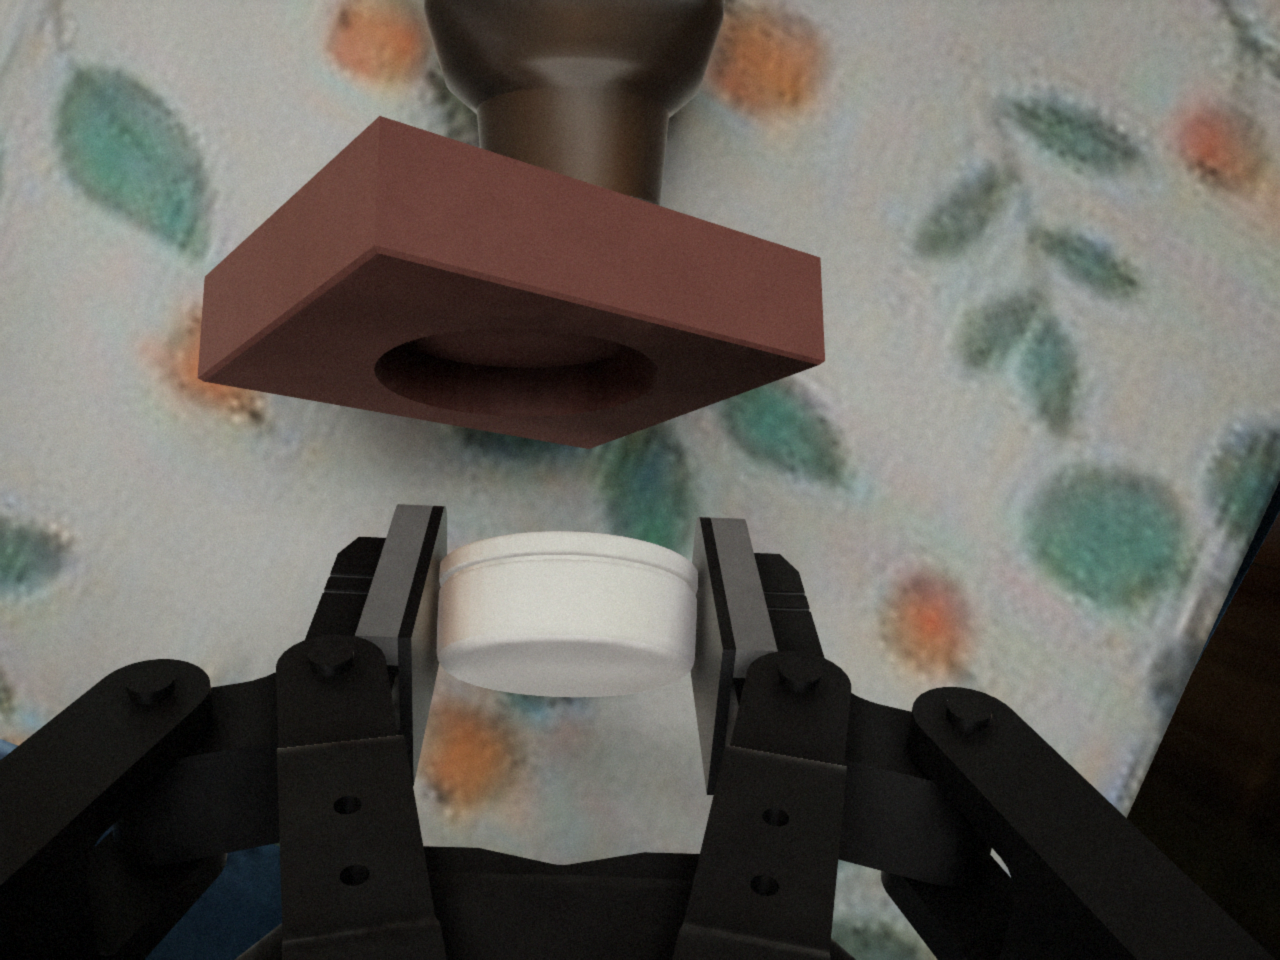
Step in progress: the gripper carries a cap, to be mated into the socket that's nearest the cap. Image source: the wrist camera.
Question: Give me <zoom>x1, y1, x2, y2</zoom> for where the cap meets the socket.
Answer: <zoom>130, 10, 920, 800</zoom>
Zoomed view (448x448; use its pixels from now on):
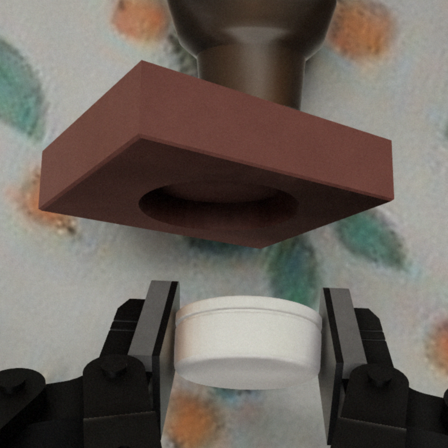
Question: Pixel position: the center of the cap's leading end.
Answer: (248,319)
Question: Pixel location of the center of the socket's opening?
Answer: (220,208)
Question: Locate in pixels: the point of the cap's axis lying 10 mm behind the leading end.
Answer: (247,358)
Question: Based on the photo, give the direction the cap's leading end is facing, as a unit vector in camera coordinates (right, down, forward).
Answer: [0.01, -0.93, 0.38]
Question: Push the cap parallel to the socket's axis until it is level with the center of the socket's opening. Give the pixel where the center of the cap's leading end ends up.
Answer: (249,204)
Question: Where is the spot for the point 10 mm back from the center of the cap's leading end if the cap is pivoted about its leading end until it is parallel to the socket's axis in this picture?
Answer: (248,359)
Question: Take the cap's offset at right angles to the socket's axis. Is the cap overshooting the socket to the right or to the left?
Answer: right
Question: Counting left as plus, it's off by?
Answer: -8 mm
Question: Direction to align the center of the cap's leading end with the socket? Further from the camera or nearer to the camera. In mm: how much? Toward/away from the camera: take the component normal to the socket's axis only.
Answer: further, 4 mm
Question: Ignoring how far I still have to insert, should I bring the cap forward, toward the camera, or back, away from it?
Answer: I should bring it back.
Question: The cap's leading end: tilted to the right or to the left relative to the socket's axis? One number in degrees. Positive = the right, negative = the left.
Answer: 2
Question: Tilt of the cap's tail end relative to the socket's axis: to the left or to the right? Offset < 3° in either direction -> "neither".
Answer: neither
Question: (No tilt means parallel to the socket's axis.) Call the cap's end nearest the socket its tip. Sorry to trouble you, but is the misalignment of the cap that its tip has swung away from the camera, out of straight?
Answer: Yes
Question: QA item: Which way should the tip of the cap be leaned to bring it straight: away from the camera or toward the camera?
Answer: The tip should be leaned 9° toward the camera.
